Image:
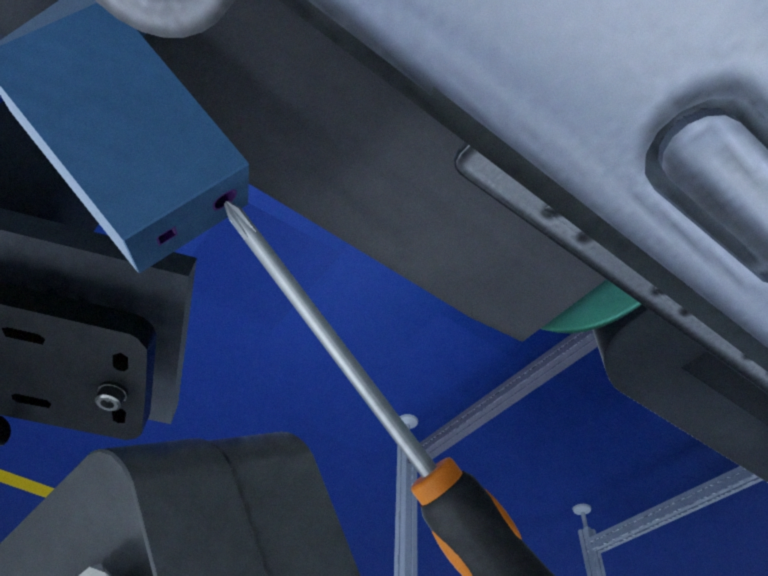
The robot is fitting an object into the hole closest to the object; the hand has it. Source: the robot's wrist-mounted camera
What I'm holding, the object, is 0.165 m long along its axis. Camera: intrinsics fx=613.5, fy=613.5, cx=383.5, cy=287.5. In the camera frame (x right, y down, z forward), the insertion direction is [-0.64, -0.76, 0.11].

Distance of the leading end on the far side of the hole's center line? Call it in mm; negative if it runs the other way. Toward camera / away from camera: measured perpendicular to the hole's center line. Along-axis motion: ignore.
-0.7

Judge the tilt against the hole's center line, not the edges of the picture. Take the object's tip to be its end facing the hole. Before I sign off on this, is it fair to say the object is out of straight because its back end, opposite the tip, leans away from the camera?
No

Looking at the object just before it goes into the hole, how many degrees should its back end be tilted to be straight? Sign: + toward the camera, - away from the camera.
-2.1°
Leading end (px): [226, 202]
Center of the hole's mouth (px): [224, 200]
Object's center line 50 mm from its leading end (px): [350, 366]
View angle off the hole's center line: 68.3 degrees
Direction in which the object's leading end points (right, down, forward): [-0.61, -0.78, 0.15]
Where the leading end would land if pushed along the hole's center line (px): [224, 199]
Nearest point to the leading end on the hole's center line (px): [227, 203]
